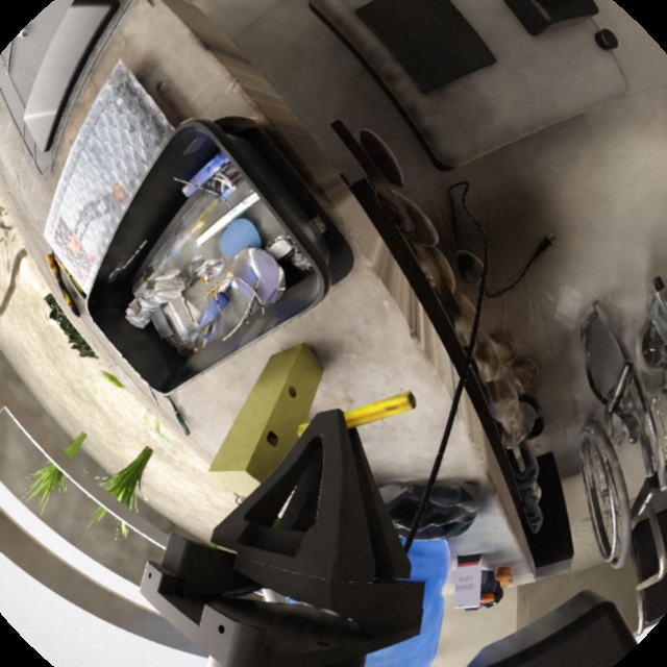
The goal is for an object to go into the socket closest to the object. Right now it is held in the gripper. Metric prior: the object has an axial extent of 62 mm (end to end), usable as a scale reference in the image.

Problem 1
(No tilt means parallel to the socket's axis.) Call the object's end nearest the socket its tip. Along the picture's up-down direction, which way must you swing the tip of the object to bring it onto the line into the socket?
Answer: Upward
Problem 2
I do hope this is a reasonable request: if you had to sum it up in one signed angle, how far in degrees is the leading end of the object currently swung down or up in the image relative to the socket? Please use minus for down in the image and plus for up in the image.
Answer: -4°
